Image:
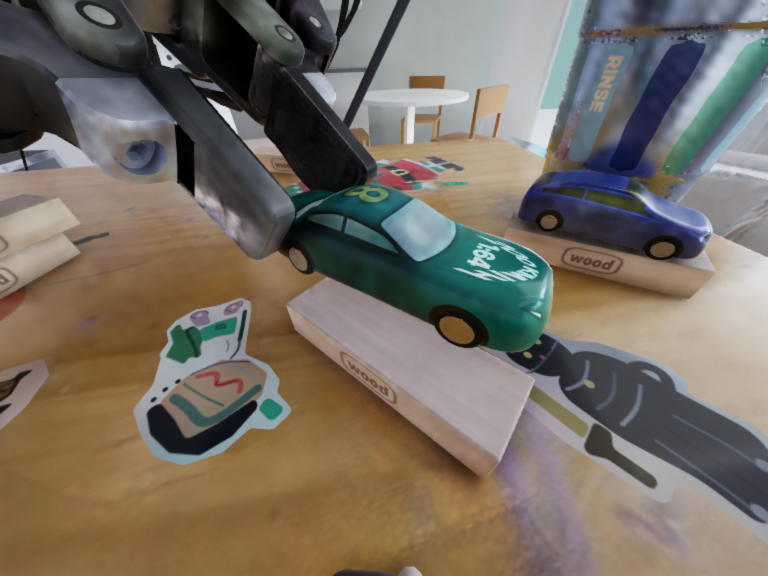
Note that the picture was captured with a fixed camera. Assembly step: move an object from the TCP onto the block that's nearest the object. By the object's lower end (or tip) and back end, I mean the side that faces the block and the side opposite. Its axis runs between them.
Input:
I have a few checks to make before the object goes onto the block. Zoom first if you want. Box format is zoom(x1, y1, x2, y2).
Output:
zoom(170, 110, 620, 560)
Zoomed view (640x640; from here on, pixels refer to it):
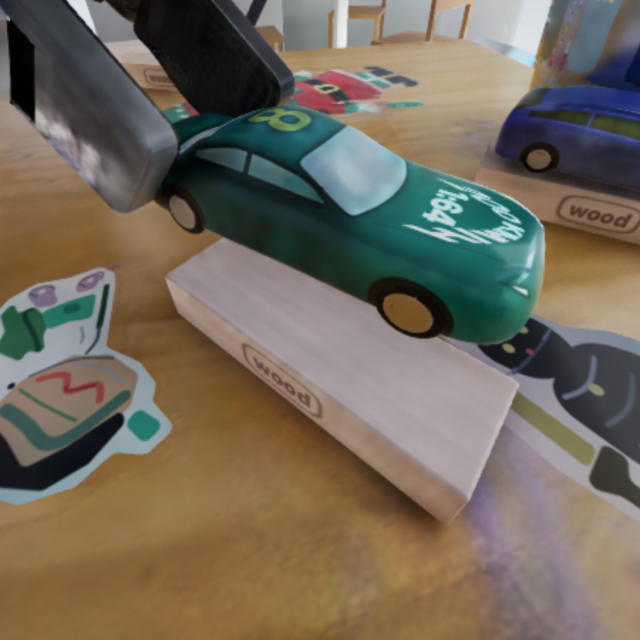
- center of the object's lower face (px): (315, 236)
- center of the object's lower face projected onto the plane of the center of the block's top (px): (315, 300)
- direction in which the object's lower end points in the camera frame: [0.00, 0.77, 0.64]
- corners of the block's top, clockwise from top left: (161, 275), (237, 225), (522, 380), (469, 504)
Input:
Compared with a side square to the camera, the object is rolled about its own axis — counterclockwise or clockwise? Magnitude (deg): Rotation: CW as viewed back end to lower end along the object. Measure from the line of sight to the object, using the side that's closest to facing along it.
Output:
31 degrees clockwise
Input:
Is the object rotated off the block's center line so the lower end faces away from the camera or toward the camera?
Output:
toward
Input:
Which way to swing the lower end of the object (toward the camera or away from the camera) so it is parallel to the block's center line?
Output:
away
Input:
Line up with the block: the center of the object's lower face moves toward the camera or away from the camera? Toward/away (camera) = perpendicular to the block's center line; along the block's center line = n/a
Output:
toward
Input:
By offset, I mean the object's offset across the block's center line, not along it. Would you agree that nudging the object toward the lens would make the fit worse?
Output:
No
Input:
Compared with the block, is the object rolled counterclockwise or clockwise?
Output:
counterclockwise
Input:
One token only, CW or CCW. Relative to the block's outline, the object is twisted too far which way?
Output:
CCW
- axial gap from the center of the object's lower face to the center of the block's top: 18.6 mm
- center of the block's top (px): (316, 320)
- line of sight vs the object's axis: 53 degrees
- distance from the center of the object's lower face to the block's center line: 5.5 mm
